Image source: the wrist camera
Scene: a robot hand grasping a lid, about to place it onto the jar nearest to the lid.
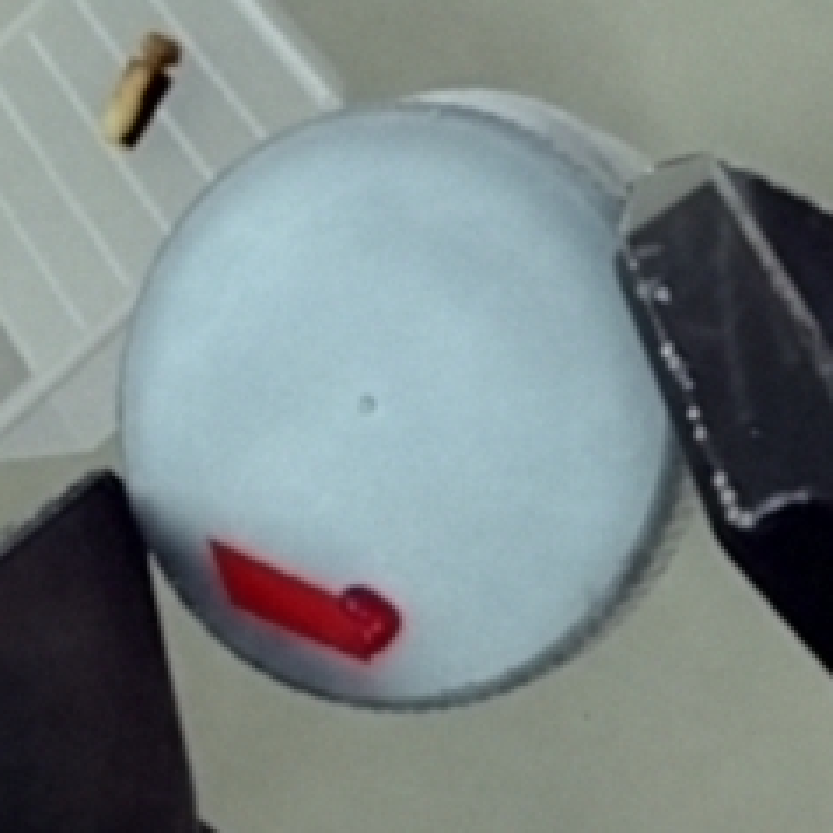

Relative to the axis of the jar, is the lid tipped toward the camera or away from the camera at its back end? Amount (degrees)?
away, 5 deg

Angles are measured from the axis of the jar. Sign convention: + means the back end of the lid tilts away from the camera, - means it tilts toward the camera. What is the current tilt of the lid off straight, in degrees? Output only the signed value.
+5

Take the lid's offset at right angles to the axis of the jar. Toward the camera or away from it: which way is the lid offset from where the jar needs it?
Toward

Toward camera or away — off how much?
6.0 mm toward the camera.

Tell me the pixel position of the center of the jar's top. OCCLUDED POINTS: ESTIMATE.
(442, 305)

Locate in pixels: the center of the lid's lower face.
(416, 406)

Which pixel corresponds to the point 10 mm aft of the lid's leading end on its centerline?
(364, 404)

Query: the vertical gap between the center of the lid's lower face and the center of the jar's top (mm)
17.0 mm

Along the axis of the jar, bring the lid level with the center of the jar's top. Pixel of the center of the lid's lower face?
(472, 415)

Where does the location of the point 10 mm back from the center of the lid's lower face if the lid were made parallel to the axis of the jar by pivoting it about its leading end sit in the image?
(375, 400)

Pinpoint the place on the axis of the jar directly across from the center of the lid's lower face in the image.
(384, 282)

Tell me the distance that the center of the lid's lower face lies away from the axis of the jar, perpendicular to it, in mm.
11.3 mm
